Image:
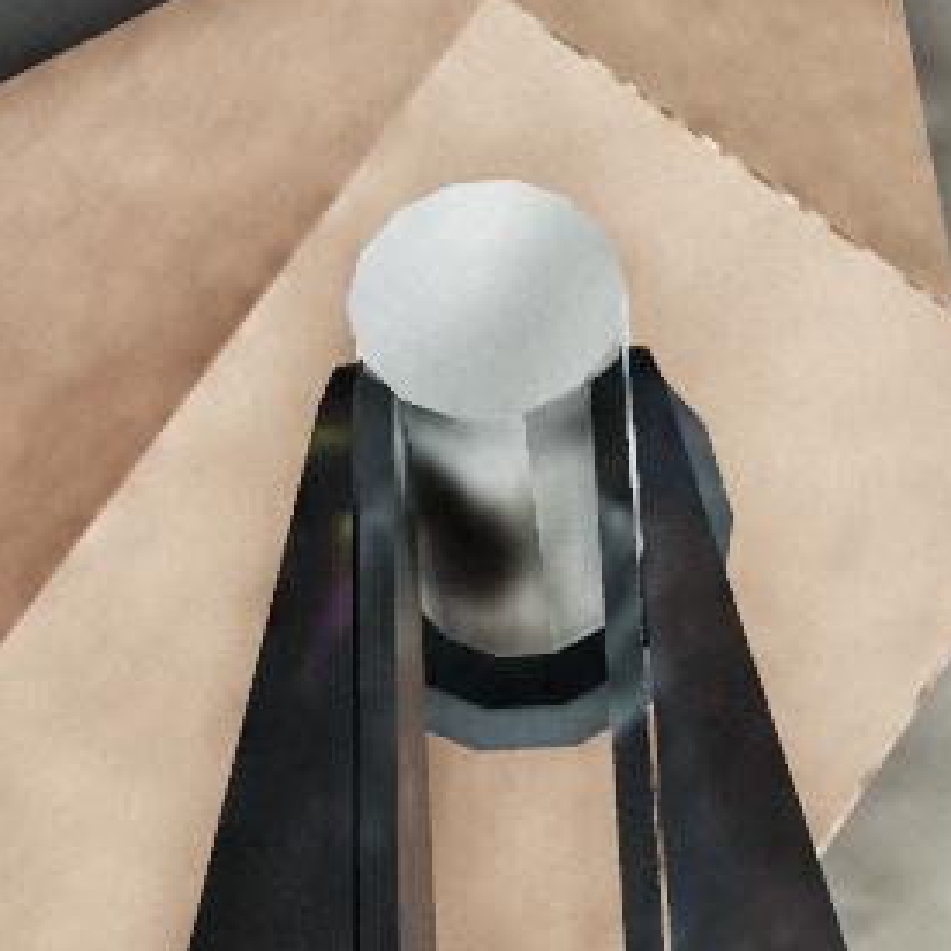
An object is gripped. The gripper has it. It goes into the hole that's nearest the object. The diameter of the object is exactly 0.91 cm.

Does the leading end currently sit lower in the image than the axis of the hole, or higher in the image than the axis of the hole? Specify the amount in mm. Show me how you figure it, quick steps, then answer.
Leading end at [522, 544], hole at [516, 530]
Gap along the axis ≈ 16.9 mm
Pushed straight in, it lands at [522, 583]
Its miss has a component of 53.0 px toward the bottom of the picture
Scale that way ≈ 24.01 px/mm
Offset = 53.0 / 24.01 = 2.2 mm
Answer: lower, 2.2 mm
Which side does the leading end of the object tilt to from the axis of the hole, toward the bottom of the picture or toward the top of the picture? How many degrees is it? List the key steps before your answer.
Leading end at [522, 544]
10 mm back along its center line: [503, 411]
If it were straight, that would be at [522, 515]
The difference has a component of 106.5 px toward the top of the picture
At about 29.32 px/mm, that's 106.5 / 29.32 = 3.6 mm
Its back end leans asin(3.6 / 10) = 21° that way, so its leading end points toward the bottom of the picture
Answer: down, 21°
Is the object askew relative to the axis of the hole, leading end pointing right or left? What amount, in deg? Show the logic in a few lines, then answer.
Leading end at [522, 544]
10 mm back along its center line: [503, 411]
If it were straight, that would be at [522, 515]
The difference has a component of 20.8 px left
At about 29.13 px/mm, that's 20.8 / 29.13 = 0.7 mm
Its back end leans asin(0.7 / 10) = 4° that way, so its leading end points right
Answer: right, 4°
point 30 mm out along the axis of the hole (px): [514, 438]
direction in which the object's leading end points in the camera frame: [0.02, 0.62, 0.79]
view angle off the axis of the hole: 6°
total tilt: 22°
